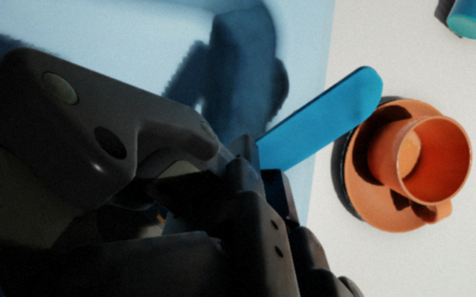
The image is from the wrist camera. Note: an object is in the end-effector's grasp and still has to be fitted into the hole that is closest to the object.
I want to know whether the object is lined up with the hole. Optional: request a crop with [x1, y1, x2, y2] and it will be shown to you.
[110, 190, 210, 290]
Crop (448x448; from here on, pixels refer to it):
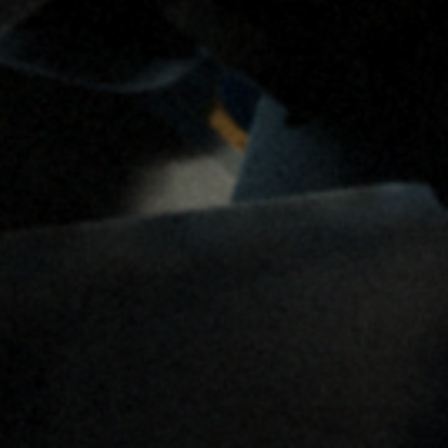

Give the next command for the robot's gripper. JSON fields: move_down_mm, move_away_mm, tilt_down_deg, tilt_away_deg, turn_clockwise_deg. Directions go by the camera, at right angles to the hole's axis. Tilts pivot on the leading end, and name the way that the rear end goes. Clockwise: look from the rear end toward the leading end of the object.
{"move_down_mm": 4.0, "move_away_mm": 2.3, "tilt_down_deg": -5, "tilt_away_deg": 4, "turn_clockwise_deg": 7}
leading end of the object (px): (256, 132)
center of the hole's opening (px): (282, 163)
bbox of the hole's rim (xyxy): [209, 96, 352, 231]
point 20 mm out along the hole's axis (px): (420, 50)
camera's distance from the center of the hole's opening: 18.8 cm
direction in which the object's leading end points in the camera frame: [-0.74, 0.51, 0.44]
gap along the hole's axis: 1.7 mm
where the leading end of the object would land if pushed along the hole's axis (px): (245, 141)
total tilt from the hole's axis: 7°
